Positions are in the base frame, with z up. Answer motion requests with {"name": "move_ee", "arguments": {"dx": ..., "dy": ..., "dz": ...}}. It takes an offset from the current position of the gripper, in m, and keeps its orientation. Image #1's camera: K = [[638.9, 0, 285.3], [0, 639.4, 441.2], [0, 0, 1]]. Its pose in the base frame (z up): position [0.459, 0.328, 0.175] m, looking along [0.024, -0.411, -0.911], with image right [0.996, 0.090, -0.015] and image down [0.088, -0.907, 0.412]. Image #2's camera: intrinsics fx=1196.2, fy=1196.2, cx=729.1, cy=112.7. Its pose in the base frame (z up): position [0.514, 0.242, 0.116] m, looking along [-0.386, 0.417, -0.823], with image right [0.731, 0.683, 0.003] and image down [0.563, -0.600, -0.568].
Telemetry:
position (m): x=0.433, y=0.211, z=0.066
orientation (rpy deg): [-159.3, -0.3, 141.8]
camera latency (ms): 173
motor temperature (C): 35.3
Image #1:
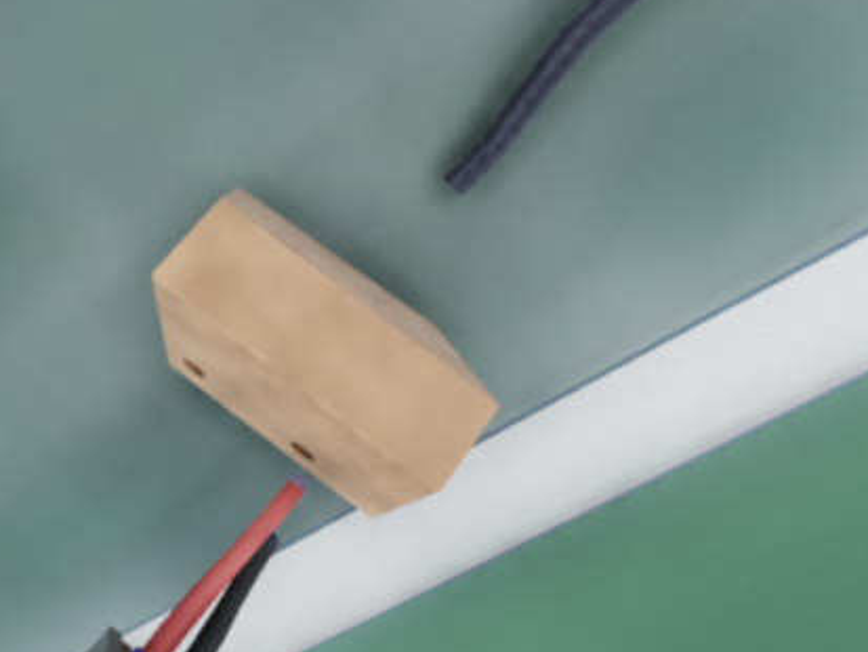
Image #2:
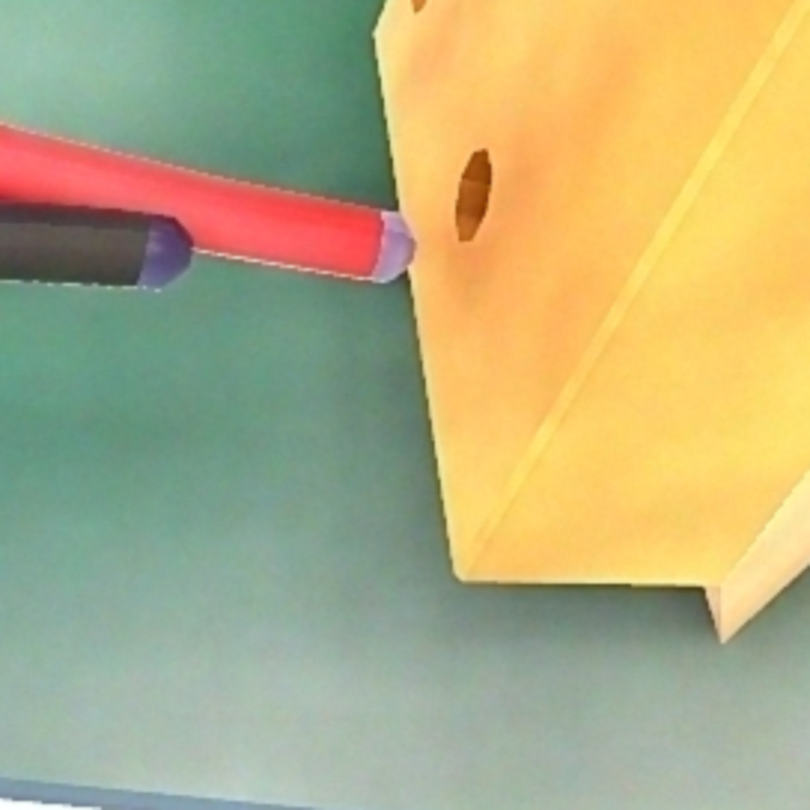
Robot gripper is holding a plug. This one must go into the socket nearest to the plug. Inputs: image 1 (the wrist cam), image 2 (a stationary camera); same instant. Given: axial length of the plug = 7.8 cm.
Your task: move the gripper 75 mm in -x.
{"name": "move_ee", "arguments": {"dx": -0.075, "dy": 0.000, "dz": 0.000}}
